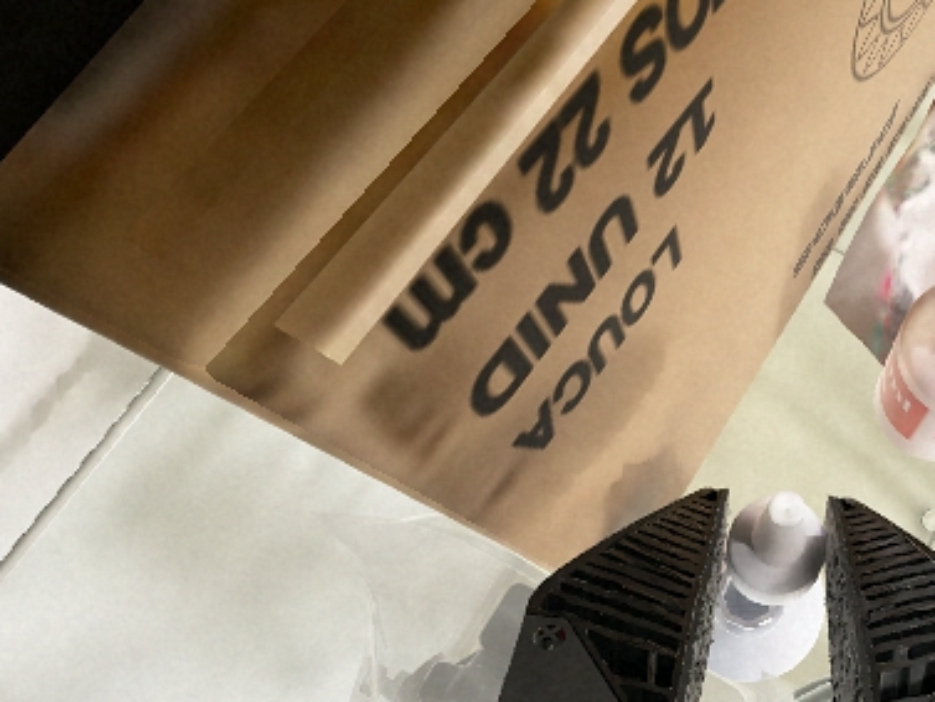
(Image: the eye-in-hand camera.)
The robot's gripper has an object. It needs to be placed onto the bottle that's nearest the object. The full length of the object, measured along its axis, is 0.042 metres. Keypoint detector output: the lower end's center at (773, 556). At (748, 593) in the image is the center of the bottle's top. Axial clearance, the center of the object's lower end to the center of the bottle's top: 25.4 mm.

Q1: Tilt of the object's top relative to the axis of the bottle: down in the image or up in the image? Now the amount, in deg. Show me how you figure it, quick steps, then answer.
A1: Lower end at (773, 556)
30 mm back along its center line: (782, 524)
If it were straight, that would be at (776, 538)
The difference has a component of 14.7 px up in the image
At about 5.9 px/mm, that's 14.7 / 5.9 = 2.5 mm
Its top leans asin(2.5 / 30) = 5° that way, so its lower end points down in the image
Answer: up, 5 degrees
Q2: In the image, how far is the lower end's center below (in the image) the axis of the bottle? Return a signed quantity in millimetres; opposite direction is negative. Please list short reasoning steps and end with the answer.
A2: Lower end at (773, 556), bottle at (748, 593)
Gap along the axis ≈ 25.4 mm
Pushed straight on, it lands at (772, 568)
Its miss has a component of 25.4 px up in the image
Scale that way ≈ 4.59 px/mm
Offset = 25.4 / 4.59 = 5.5 mm
Answer: -5.5
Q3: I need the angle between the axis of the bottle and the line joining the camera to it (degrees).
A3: 4 degrees
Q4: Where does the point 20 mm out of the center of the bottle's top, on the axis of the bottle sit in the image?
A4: (747, 587)
